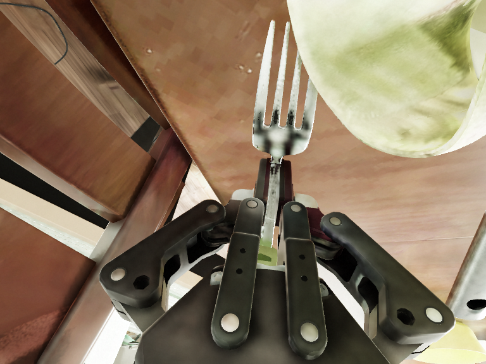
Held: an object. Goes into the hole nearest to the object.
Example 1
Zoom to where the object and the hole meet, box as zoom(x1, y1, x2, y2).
zoom(220, 190, 320, 290)
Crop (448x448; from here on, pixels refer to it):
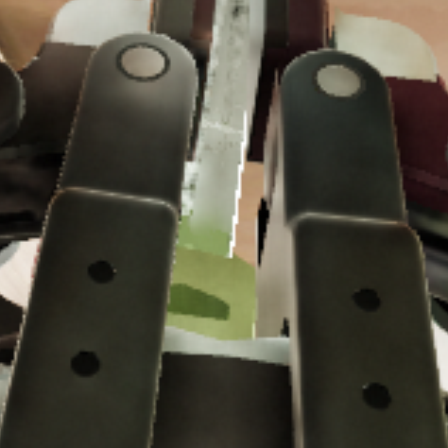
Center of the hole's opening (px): (179, 298)
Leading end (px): (186, 247)
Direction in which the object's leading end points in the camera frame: [-0.01, 0.60, 0.80]
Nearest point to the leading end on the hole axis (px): (186, 247)
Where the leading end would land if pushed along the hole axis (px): (180, 298)
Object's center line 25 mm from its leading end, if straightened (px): (195, 181)

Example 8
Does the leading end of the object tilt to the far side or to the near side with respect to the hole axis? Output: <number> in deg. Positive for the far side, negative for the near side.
4

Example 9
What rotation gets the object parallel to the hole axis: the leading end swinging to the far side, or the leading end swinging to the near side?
Near side
